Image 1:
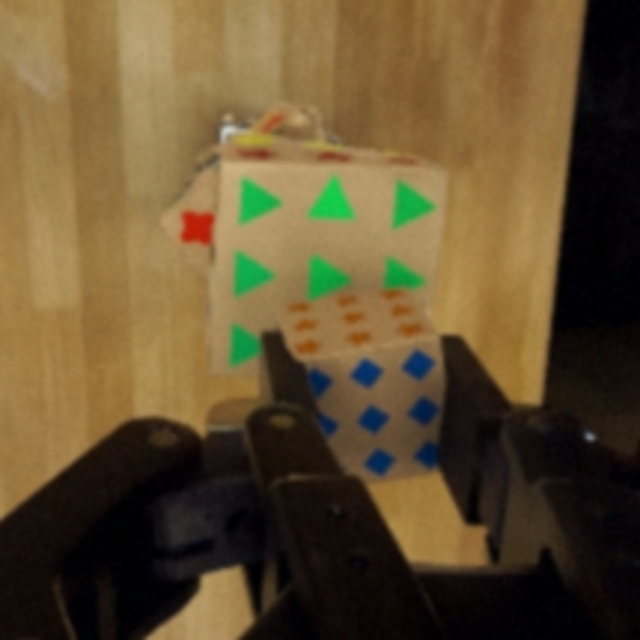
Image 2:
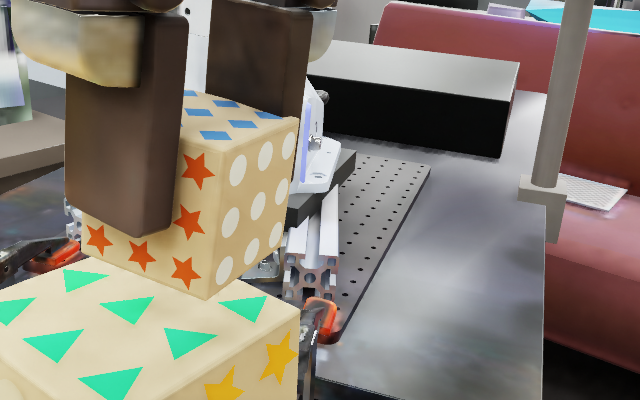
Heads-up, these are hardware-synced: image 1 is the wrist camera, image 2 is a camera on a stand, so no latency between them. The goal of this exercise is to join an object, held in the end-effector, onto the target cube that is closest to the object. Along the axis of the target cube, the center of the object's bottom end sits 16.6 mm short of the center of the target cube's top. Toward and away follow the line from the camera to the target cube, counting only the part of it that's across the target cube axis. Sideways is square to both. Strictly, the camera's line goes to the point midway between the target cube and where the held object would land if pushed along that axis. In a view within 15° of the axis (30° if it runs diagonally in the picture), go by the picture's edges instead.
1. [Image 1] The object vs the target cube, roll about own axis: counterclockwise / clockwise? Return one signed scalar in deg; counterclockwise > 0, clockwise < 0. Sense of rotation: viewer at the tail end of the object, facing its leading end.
12
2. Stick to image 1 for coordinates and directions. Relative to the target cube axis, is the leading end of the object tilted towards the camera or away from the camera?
Towards
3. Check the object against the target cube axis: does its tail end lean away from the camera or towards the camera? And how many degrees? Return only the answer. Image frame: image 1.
4° away
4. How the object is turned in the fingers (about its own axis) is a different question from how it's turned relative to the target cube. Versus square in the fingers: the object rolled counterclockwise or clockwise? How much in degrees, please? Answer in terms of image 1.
11° counterclockwise
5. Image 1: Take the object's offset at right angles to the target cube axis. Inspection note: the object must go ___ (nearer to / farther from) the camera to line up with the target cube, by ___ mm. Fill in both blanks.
Nearer to, 14.2 mm
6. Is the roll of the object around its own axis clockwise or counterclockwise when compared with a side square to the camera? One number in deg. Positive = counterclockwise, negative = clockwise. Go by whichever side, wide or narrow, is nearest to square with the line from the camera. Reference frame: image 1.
-12
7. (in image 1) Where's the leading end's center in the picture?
(349, 353)
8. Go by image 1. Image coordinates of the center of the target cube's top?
(324, 277)
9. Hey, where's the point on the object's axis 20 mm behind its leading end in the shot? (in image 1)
(364, 394)
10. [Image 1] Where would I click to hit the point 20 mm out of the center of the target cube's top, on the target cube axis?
(333, 300)
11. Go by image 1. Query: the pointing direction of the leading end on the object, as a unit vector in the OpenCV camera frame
[-0.01, -0.33, 0.94]
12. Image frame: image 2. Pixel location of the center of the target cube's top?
(128, 306)
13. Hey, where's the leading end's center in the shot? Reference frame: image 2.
(186, 250)
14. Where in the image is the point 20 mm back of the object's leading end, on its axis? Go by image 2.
(193, 160)
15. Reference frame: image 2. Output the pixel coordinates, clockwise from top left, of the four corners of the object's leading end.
(79, 254), (171, 208), (282, 247), (206, 305)
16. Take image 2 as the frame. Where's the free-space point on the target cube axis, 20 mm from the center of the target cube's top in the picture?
(125, 224)
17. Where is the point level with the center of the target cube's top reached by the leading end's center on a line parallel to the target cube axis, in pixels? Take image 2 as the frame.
(186, 319)
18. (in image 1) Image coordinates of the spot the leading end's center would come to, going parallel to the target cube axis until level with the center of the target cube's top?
(340, 330)
